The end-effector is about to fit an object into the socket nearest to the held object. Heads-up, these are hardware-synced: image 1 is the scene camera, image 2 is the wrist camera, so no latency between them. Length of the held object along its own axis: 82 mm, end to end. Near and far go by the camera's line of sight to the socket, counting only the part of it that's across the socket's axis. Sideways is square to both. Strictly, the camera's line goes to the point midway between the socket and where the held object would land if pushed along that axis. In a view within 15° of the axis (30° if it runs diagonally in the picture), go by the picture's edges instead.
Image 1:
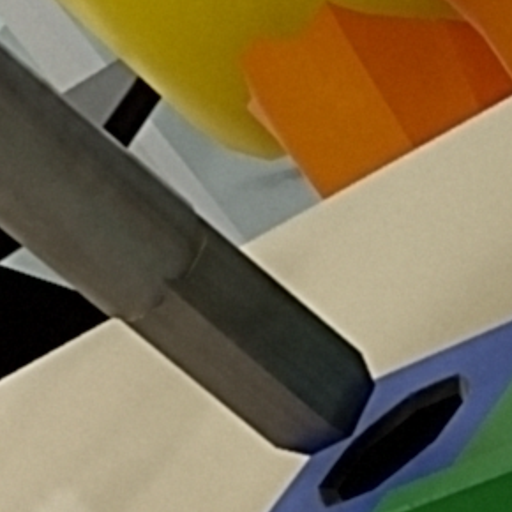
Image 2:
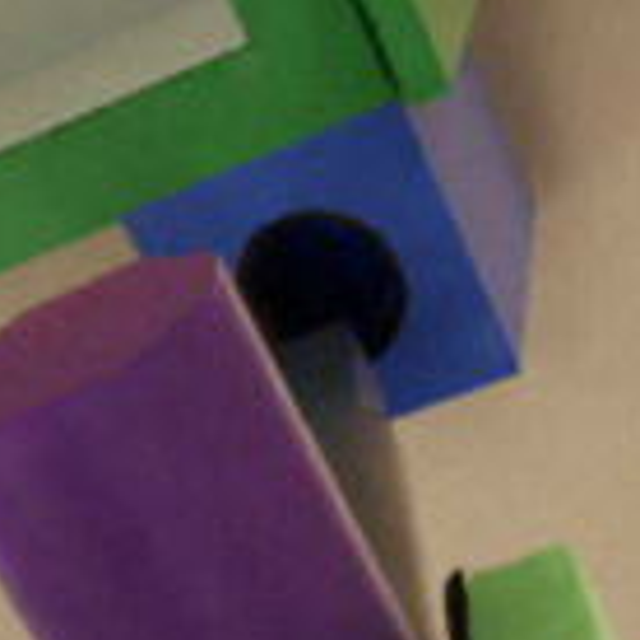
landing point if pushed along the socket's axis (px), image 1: (362, 443)
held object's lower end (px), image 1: (344, 421)
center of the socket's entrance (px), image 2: (319, 294)

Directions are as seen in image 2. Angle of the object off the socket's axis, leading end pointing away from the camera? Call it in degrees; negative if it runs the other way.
4.8

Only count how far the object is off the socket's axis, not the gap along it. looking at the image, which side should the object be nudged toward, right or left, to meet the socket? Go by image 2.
left

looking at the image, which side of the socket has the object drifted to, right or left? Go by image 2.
right
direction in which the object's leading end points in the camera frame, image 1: [0.73, 0.59, 0.34]
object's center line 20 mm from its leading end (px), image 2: (332, 454)

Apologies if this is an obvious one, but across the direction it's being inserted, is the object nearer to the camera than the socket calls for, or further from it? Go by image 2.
further

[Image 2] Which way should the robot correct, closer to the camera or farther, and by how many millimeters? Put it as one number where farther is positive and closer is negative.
-5.0 mm
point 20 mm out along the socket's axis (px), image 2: (284, 383)
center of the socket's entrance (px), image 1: (393, 440)
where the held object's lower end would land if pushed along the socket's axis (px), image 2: (327, 351)
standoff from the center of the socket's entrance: 2.5 mm
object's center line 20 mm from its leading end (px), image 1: (169, 275)

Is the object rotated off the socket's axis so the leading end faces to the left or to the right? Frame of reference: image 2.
left

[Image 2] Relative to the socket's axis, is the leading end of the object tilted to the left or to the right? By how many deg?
left, 9.0°
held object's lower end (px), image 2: (323, 361)

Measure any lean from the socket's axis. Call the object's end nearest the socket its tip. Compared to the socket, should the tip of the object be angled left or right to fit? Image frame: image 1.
Left.

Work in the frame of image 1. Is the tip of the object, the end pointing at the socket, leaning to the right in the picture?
Yes

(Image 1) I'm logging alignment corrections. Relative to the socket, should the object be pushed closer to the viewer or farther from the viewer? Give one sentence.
It should be pushed closer to the viewer.

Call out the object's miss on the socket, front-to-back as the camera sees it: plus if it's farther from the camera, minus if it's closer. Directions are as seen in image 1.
+5.2 mm
